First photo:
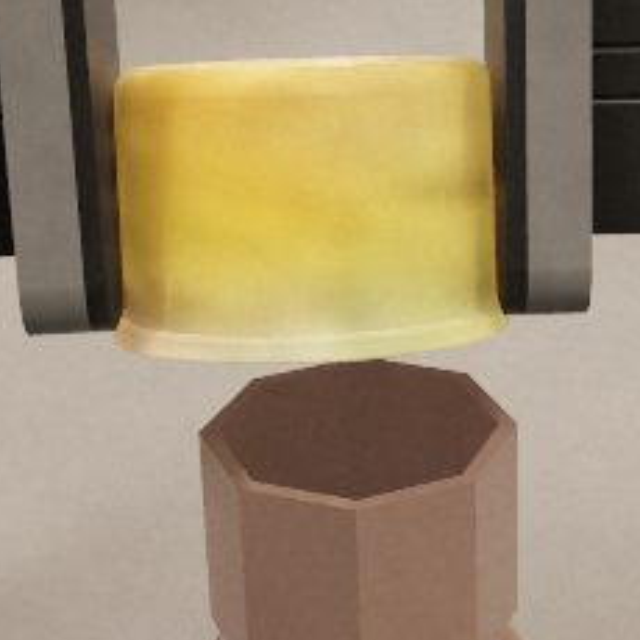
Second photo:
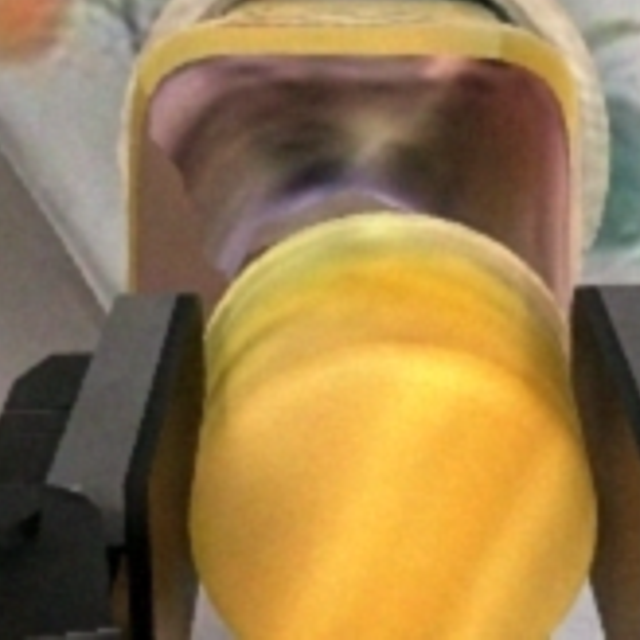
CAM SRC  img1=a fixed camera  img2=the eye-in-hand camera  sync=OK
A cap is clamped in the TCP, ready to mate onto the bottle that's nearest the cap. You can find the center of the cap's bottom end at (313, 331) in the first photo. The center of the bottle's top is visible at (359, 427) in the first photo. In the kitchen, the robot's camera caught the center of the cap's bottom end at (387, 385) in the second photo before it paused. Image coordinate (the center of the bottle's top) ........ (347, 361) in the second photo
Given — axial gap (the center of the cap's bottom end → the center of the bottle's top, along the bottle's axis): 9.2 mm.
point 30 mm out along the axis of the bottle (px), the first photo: (348, 93)
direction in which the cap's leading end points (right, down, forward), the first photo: [0.03, 0.99, 0.10]
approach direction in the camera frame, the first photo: [0.00, 0.92, 0.39]
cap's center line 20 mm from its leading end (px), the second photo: (393, 522)
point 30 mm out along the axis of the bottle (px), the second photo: (343, 449)
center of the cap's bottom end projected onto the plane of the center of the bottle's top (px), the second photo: (386, 361)
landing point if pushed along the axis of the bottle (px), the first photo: (317, 428)
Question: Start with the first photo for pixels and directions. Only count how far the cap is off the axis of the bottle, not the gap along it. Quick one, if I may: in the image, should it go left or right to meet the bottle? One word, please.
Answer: right
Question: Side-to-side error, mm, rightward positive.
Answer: -3.5 mm
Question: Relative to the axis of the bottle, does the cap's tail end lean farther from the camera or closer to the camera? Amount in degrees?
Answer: farther, 17.1°
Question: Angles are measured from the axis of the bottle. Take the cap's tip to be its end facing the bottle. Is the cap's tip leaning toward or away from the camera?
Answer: It's leaning toward the camera.
